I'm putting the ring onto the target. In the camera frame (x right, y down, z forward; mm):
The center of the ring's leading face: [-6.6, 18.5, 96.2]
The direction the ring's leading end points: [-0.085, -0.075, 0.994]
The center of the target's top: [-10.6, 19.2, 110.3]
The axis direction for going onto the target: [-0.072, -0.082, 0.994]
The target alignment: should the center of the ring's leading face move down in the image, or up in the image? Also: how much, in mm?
Down, 2 mm
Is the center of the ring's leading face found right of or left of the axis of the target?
Right
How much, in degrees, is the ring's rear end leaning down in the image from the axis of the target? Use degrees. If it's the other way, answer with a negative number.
0
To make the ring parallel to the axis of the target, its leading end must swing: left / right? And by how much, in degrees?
Right, 1 deg
